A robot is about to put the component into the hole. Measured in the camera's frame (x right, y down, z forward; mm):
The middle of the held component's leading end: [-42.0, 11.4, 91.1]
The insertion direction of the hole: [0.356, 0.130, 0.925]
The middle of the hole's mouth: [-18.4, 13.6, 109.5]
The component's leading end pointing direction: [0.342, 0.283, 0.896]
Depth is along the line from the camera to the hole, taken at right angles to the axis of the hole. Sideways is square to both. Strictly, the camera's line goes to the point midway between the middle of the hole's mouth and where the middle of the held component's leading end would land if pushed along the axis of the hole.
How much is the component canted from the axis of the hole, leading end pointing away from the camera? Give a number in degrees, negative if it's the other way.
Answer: 0
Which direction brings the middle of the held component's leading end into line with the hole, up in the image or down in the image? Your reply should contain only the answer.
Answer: up
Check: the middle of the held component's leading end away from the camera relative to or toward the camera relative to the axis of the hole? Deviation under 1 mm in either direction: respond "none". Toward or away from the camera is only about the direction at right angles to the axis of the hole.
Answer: away
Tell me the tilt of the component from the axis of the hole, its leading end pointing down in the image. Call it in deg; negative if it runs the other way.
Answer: 9
